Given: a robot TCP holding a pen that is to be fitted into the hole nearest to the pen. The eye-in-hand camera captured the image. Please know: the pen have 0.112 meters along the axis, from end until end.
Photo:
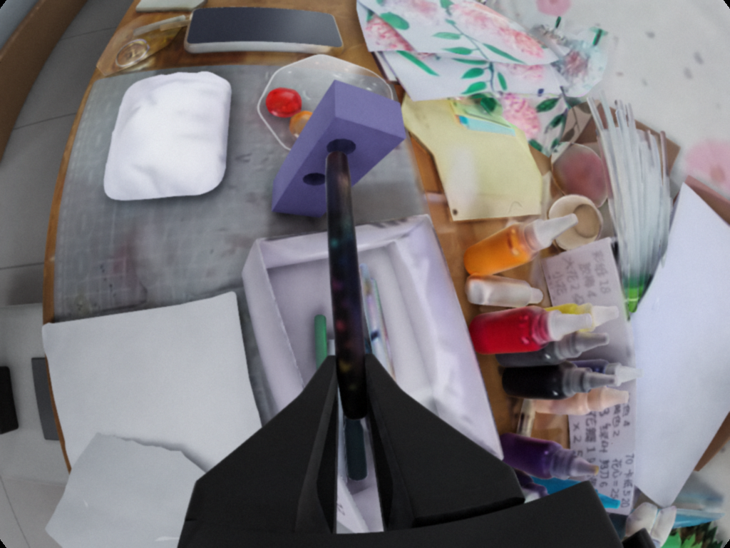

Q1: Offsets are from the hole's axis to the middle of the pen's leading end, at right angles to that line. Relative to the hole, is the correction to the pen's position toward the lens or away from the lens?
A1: Away from the lens
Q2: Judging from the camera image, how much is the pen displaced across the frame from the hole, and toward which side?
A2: 2 mm toward the left
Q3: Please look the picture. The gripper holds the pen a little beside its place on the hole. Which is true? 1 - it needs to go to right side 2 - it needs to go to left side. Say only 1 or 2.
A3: 1
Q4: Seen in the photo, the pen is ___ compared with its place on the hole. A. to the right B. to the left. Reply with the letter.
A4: B
